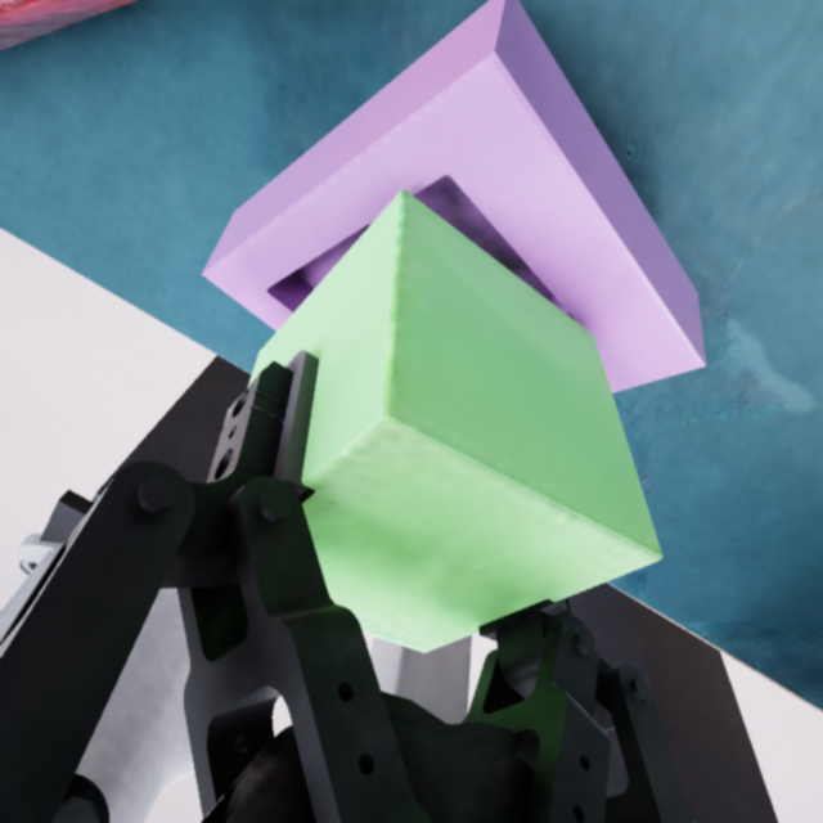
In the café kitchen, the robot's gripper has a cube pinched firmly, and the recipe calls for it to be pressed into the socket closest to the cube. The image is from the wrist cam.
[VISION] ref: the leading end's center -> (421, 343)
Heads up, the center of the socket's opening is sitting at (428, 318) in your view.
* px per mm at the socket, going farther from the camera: 2.3
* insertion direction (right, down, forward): [0.18, -0.82, 0.55]
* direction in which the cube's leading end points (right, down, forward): [0.04, -0.74, 0.67]
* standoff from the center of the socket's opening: 10.1 mm
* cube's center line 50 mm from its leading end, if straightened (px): (386, 499)
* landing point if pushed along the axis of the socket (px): (427, 317)
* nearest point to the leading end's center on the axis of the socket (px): (423, 343)
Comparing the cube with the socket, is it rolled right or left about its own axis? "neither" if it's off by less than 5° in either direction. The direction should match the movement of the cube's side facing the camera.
left
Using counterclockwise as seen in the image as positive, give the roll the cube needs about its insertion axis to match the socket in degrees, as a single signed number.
-10
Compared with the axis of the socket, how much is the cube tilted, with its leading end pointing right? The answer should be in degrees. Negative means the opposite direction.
-6
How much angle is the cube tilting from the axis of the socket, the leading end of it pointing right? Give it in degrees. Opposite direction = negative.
-6
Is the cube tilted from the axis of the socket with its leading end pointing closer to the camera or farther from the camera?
farther
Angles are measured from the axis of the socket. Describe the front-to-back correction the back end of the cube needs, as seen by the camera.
Leaning away from the camera
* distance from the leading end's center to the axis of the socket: 0.5 mm
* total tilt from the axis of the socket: 11°
